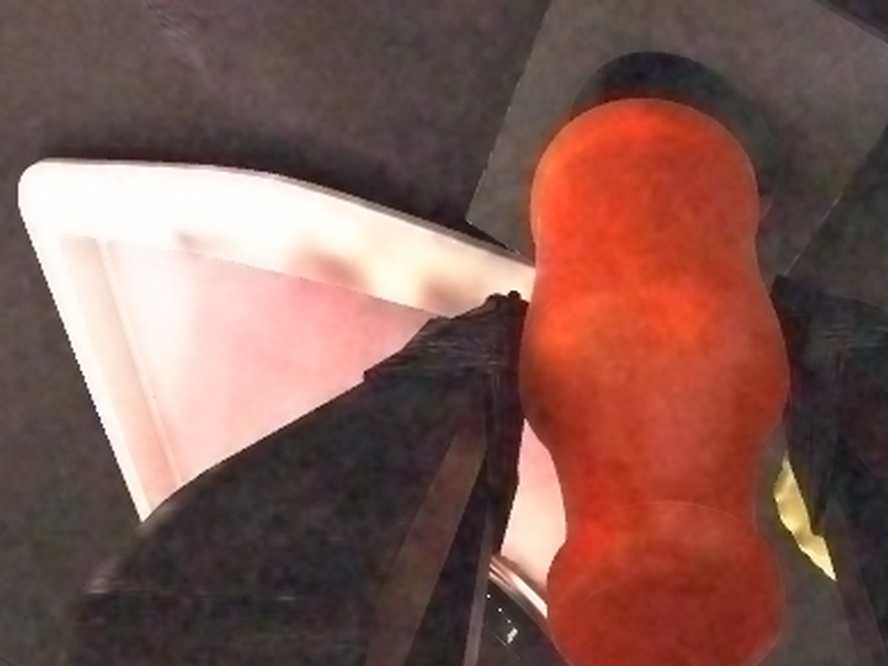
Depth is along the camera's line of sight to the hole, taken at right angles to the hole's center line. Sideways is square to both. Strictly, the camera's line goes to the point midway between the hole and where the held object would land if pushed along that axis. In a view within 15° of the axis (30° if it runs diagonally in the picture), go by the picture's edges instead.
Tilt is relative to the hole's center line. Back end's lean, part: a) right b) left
a

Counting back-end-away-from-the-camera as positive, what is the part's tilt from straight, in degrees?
-13.1 degrees

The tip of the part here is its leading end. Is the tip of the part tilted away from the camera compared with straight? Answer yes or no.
yes

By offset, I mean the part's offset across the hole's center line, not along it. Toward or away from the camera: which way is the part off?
Away from the camera

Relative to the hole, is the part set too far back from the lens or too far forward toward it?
Too far back from the lens, 0.7 mm.

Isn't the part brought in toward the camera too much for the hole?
No
